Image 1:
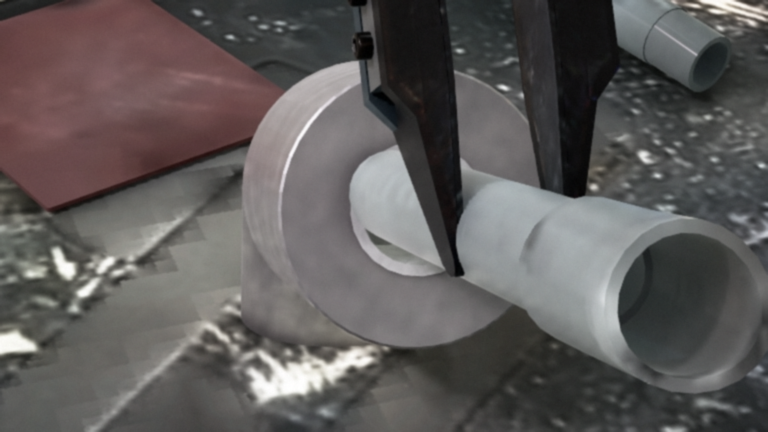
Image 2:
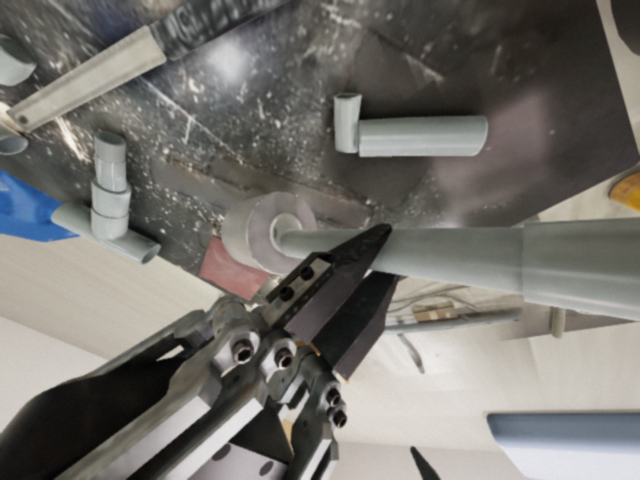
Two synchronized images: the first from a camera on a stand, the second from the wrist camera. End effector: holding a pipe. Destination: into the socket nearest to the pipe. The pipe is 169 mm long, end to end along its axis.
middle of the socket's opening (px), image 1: (419, 209)
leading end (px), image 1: (394, 194)
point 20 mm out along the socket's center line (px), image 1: (441, 218)
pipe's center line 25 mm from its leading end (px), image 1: (423, 205)
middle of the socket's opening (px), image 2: (287, 233)
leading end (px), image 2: (289, 242)
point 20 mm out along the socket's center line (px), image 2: (302, 234)
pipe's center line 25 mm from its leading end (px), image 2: (309, 244)
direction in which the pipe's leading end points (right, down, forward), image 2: [-0.68, -0.03, 0.74]
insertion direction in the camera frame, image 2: [-0.68, -0.04, 0.73]
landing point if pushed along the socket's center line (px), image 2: (288, 242)
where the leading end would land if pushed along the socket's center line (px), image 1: (392, 193)

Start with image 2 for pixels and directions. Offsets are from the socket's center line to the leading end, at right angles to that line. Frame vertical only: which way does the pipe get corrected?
Toward the top

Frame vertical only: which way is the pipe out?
Toward the bottom

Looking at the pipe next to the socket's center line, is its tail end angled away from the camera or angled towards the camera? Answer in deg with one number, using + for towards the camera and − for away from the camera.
+1

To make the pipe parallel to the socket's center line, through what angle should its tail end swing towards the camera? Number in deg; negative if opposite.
-1

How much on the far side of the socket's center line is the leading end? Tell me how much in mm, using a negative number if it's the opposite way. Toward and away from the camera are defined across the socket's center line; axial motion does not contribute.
+1.4

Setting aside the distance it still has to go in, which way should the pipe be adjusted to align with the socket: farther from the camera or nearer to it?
Nearer

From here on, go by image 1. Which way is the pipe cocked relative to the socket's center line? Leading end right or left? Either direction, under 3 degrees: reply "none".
none
